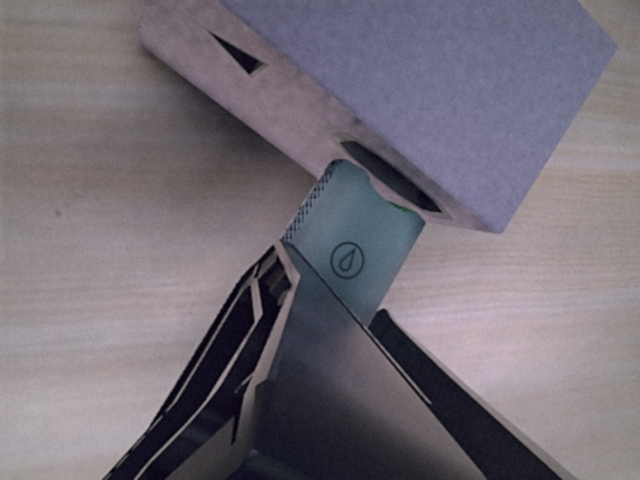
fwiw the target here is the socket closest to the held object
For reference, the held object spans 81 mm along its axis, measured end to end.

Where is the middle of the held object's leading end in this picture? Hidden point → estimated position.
(378, 192)
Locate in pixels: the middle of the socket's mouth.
(391, 177)
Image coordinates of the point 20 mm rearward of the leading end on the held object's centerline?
(329, 272)
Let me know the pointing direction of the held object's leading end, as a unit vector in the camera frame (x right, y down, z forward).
[0.52, -0.84, 0.18]
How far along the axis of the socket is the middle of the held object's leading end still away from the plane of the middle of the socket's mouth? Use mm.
4 mm
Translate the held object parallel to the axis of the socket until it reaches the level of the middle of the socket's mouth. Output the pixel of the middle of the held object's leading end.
(387, 178)
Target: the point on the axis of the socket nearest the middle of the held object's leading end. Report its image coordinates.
(381, 192)
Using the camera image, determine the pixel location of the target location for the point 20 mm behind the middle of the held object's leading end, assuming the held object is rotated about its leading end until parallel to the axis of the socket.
(326, 271)
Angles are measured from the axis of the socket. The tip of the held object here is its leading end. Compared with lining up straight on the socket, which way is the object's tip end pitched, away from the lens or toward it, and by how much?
Away from the lens, 5°
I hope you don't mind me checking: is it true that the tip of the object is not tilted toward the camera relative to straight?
Yes
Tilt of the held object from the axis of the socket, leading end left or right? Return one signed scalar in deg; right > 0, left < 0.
-2
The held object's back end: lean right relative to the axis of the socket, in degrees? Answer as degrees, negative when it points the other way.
2
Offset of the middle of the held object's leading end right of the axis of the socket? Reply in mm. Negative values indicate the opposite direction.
-1
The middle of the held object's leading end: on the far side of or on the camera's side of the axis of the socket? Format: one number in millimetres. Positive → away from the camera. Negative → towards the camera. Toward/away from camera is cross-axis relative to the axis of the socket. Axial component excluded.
2
